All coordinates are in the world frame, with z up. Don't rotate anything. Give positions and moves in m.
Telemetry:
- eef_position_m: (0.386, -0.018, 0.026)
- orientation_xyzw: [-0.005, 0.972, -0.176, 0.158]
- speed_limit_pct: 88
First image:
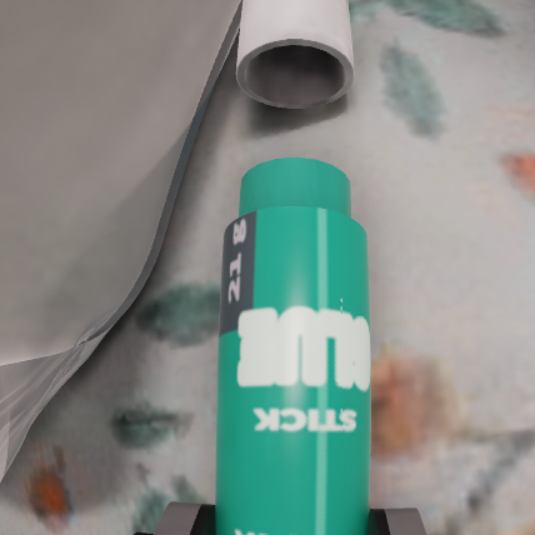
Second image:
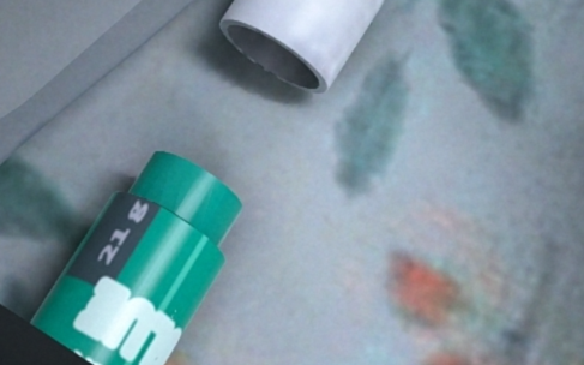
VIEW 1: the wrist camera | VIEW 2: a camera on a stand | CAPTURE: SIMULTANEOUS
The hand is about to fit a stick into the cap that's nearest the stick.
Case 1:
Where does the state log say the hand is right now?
(0.386, -0.018, 0.026)
